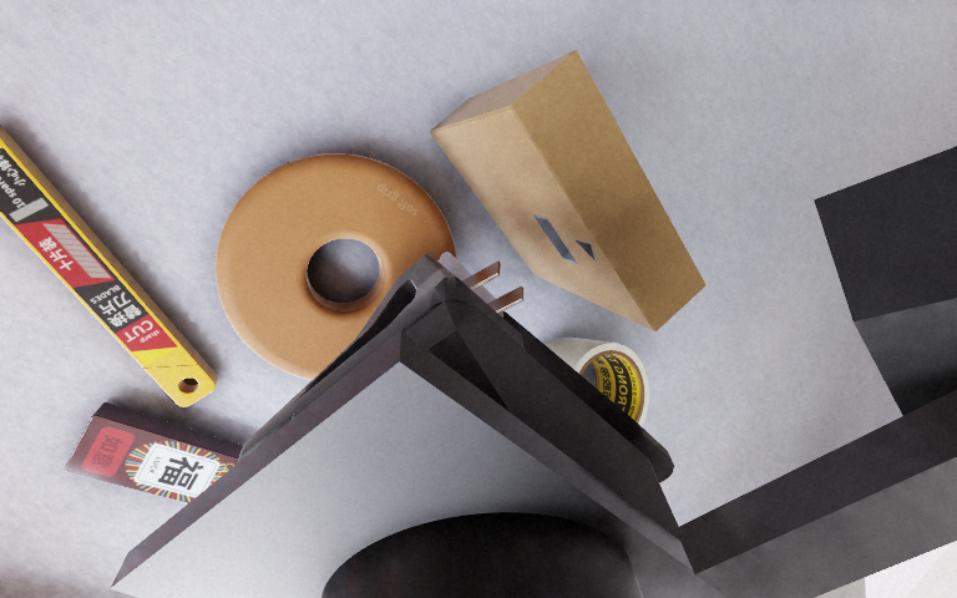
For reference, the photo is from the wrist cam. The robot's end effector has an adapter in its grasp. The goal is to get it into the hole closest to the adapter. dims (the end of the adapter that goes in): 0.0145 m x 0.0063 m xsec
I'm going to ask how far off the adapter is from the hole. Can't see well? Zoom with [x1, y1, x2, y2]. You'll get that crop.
[460, 180, 620, 340]
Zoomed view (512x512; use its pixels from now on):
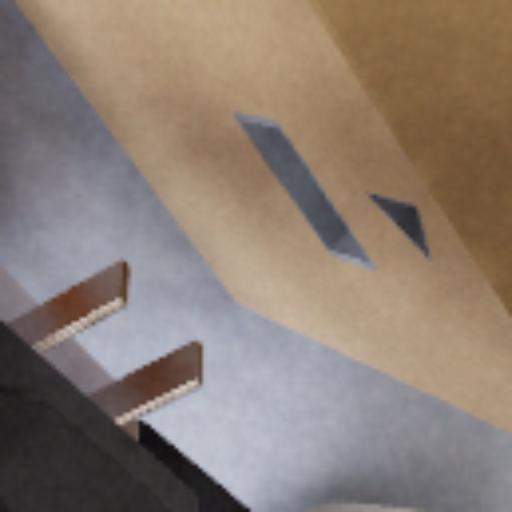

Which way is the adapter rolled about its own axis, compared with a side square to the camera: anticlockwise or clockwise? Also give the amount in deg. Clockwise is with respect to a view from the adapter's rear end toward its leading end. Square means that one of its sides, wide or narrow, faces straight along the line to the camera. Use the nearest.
Clockwise, 35°

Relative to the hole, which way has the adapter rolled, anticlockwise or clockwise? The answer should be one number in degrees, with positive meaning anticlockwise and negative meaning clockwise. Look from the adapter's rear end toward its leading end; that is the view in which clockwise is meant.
-9

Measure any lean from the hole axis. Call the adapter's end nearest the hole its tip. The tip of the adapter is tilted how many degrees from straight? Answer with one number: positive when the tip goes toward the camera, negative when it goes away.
+32°

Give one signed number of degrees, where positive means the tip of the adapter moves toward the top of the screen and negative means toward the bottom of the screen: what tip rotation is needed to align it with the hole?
13

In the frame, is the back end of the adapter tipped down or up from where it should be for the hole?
up

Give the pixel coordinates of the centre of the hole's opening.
(304, 191)

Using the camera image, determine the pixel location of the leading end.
(164, 322)

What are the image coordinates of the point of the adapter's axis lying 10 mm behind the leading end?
(85, 364)

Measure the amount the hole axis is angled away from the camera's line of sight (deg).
74°

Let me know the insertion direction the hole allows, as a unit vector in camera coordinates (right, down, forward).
[0.75, -0.66, 0.08]

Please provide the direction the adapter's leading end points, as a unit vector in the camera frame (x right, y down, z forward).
[0.79, -0.41, -0.46]

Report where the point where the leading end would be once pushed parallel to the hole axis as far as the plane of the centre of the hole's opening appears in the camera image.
(309, 194)
